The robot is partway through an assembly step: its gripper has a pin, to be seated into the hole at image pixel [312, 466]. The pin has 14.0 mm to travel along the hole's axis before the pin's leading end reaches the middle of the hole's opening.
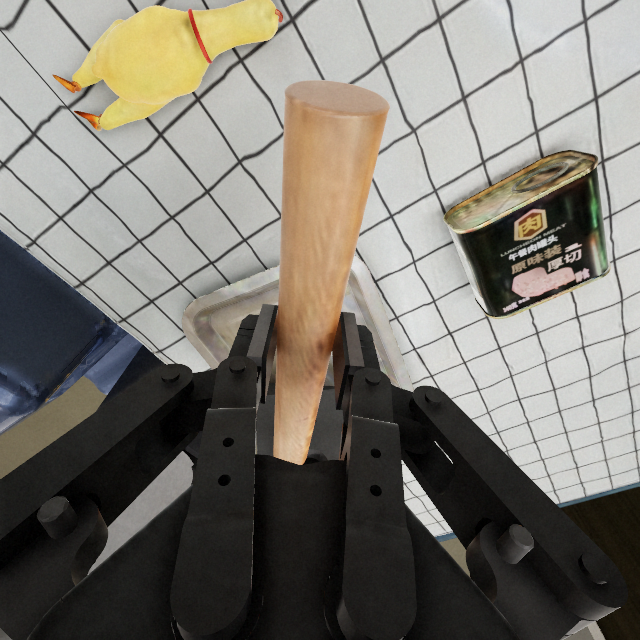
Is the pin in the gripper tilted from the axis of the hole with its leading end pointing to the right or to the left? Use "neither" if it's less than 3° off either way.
neither
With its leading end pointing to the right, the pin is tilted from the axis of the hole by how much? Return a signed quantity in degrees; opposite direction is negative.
1
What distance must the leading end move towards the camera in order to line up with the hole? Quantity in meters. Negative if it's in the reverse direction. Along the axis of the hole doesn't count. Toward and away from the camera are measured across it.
0.0008
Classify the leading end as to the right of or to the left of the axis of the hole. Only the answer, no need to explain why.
Left
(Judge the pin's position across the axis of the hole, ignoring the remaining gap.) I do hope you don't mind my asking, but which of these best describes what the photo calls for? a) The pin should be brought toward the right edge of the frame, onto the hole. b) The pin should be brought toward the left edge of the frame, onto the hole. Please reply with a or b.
a
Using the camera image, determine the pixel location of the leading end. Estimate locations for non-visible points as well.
(290, 452)
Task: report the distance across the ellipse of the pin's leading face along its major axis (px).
35 px
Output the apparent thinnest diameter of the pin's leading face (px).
34 px
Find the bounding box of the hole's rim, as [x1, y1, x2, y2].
[295, 449, 329, 485]
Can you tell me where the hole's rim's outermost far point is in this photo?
(316, 450)
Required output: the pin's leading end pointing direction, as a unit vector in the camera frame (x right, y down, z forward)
[-0.11, 0.66, 0.75]
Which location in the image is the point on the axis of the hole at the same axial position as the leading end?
(314, 460)
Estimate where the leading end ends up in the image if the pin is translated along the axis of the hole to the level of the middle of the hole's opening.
(289, 458)
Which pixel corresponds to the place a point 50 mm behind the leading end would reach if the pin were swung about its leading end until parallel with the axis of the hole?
(295, 424)
